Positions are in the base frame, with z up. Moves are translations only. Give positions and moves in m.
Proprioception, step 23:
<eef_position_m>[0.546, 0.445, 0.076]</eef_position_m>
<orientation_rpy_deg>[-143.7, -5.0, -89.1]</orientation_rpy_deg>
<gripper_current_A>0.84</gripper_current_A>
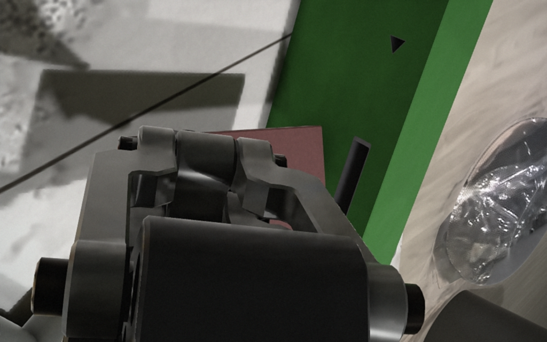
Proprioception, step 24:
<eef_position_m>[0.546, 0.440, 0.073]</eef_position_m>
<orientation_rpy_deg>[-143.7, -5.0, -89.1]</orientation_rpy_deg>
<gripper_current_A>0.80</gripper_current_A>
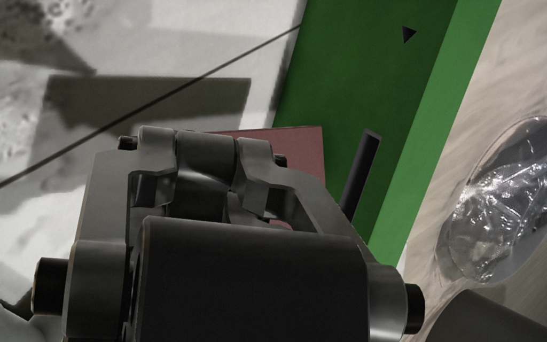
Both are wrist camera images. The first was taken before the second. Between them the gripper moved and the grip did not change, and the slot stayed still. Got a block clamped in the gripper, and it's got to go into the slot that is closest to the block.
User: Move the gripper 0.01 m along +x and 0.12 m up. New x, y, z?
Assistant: [0.556, 0.440, 0.193]
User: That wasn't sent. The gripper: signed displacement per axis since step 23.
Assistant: [0.000, -0.005, -0.003]
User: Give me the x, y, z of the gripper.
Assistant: [0.546, 0.440, 0.073]
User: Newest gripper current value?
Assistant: 0.80 A
